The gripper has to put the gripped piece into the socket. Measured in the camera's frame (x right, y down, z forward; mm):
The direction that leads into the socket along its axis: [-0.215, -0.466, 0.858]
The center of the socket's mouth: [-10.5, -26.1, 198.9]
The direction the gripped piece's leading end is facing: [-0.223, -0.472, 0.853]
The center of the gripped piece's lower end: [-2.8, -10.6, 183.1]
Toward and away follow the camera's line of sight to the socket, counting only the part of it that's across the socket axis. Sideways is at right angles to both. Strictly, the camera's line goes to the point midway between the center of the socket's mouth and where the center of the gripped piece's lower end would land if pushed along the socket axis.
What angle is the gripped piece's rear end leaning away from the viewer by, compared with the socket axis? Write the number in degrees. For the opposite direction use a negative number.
1
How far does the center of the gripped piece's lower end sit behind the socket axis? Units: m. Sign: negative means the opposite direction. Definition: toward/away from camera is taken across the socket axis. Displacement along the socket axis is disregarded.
0.0067
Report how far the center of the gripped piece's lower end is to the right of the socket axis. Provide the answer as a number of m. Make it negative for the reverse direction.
0.0003
